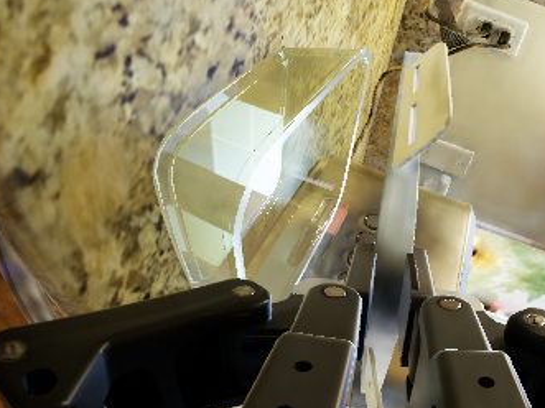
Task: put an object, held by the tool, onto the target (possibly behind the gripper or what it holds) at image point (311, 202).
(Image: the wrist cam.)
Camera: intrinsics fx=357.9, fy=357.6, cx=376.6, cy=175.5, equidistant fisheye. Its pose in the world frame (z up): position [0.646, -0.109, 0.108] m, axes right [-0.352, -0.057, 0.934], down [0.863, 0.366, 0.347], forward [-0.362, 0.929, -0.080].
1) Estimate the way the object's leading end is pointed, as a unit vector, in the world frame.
[0.22, 0.06, -0.97]
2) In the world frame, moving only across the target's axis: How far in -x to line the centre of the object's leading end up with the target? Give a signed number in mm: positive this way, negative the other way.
-0.9
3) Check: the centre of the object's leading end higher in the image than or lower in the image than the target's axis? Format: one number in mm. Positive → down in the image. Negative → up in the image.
-0.8
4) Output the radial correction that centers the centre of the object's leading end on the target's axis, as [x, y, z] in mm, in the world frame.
[0.9, -0.4, 0.0]
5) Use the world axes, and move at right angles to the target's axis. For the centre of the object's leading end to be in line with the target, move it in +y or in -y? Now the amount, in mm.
Can't tell exactly from this view: probably between 11.0 mm -y and 3.0 mm +y. I'd look again from closer, or from another side.
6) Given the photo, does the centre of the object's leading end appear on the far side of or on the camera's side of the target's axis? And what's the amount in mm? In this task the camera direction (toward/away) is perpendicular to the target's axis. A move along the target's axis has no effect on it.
Hard to tell from this view: probably between 8.0 mm to the camera's side and 11.0 mm to the far side. I'd look again from closer, or from another side.
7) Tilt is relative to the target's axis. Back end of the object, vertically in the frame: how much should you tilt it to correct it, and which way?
13.3°, down
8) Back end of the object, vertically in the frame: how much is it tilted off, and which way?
13.3°, up
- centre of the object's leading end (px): [383, 228]
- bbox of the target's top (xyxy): [222, 35, 378, 360]
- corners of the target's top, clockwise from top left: [378, 35], [341, 203], [257, 360], [222, 200]
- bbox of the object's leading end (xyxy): [359, 35, 406, 399]
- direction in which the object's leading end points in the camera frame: [-0.99, -0.12, 0.05]
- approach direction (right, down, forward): [-0.93, -0.35, 0.08]
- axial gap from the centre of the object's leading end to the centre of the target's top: 46.8 mm
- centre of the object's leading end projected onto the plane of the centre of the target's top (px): [312, 201]
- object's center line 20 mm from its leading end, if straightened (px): [413, 240]
